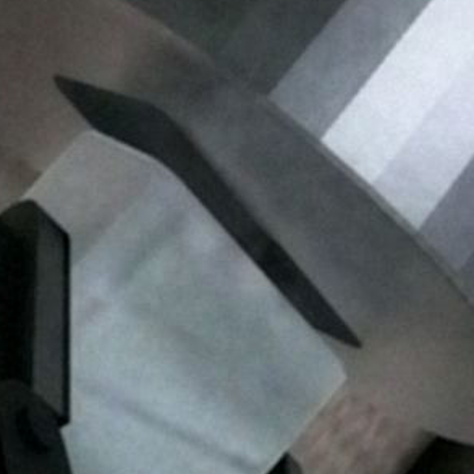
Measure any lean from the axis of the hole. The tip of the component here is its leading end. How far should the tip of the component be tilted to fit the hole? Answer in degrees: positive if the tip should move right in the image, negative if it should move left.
-3°
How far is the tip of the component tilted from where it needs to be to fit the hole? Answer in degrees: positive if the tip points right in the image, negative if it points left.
+3°
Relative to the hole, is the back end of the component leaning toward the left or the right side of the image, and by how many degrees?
Toward the left side, 3 degrees
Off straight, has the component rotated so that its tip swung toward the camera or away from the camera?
Toward the camera
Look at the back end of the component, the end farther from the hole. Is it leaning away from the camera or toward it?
Away
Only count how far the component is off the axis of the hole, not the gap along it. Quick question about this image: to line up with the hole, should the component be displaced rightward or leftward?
It should be displaced leftward.
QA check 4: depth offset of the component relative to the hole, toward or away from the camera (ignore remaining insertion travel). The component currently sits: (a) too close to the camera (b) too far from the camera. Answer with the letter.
b
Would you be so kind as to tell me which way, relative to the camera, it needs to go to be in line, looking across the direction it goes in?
Toward the camera
